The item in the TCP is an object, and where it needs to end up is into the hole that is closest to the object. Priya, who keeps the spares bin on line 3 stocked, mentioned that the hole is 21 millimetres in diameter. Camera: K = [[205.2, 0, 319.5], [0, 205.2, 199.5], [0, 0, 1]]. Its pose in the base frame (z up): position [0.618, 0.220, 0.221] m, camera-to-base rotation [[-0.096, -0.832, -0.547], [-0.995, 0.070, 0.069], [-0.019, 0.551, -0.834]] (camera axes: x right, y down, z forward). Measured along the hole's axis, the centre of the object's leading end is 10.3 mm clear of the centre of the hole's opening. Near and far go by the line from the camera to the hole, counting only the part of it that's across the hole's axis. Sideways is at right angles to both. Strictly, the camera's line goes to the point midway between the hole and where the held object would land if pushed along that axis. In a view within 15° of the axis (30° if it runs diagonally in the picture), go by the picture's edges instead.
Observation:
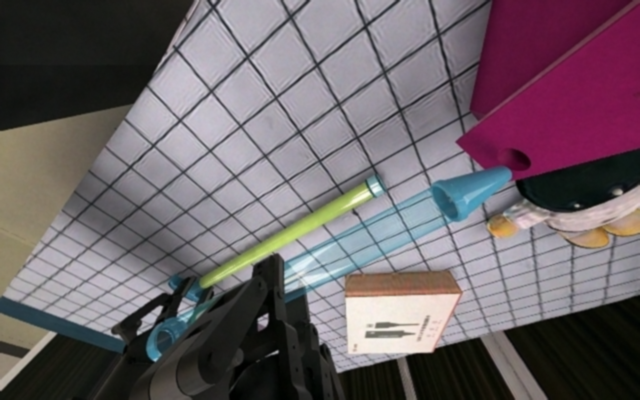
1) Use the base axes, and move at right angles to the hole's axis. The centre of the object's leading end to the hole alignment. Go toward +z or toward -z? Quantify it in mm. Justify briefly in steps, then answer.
Move toward the bottom of the picture ≈ -2.9 mm, along [-0.40, -0.57, 0.72]
Move further from the camera ≈ -0.5 mm, along [-0.78, -0.21, -0.59]
z: -2.9 × 0.72 + -0.5 × -0.59 = -1.8 mm
Answer: 1.8 mm -z
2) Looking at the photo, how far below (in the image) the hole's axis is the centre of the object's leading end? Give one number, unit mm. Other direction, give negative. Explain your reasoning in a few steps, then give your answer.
Leading end at (505, 172), hole at (513, 159)
Gap along the axis ≈ 10.3 mm
Pushed straight in, it lands at (516, 162)
Its miss has a component of 4.7 px toward the bottom of the picture
Scale that way ≈ 1.64 px/mm
Offset = 4.7 / 1.64 = 2.9 mm
Answer: 2.9
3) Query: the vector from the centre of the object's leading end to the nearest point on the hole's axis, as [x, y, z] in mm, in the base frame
[1.5, 1.7, -1.8]
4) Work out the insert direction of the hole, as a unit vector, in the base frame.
[0.48, -0.80, -0.36]
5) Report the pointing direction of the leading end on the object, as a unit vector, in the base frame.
[0.36, -0.91, -0.19]
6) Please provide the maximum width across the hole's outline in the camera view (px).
35
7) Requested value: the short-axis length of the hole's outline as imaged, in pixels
20
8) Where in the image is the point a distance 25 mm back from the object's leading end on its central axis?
(471, 188)
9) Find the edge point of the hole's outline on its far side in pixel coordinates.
(505, 166)
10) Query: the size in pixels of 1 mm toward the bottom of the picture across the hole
1.6
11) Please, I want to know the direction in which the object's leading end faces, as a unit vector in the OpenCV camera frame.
[0.88, -0.47, -0.11]
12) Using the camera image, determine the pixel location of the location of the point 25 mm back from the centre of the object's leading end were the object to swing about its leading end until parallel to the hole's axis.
(478, 195)
